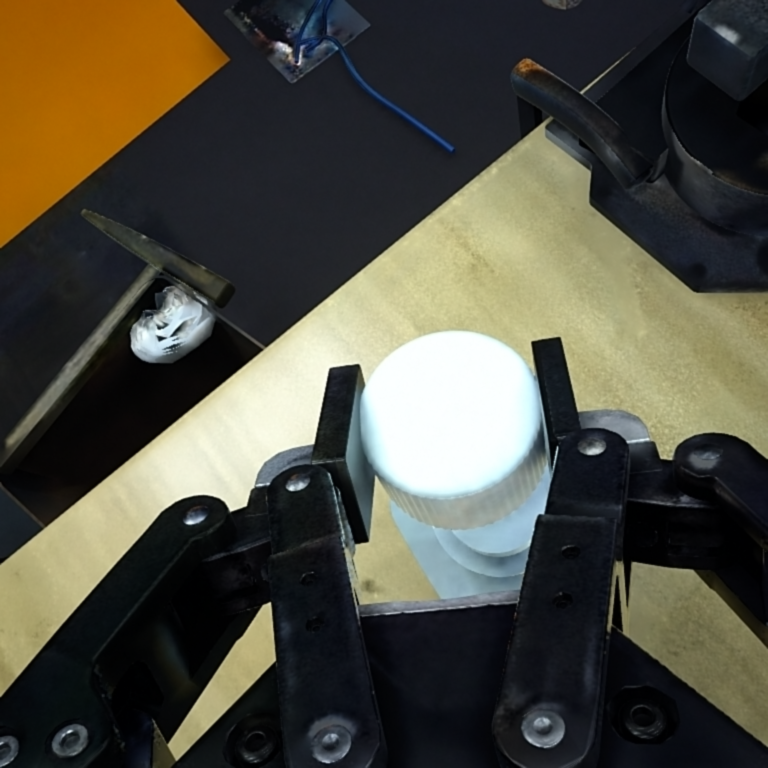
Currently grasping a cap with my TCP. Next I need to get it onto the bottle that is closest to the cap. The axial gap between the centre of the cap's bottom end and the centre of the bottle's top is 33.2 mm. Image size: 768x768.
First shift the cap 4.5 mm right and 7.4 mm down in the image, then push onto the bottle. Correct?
Not yet. Swing the cap's upper end 11° down in the image, pivoting on its bottom. Then make that move, and guide it straight on.
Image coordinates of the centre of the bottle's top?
[493, 499]
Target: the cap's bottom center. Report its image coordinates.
[460, 446]
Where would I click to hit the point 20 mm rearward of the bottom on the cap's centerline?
[446, 409]
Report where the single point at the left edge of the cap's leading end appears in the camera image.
[376, 451]
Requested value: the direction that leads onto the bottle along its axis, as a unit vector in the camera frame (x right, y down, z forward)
[0.21, 0.29, 0.93]
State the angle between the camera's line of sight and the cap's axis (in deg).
25°
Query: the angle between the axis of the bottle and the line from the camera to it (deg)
10°
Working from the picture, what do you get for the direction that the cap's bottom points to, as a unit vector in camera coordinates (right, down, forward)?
[0.23, 0.46, 0.86]
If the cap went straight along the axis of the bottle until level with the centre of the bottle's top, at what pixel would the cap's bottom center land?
[476, 473]
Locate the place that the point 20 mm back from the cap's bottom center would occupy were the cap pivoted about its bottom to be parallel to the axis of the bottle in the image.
[448, 426]
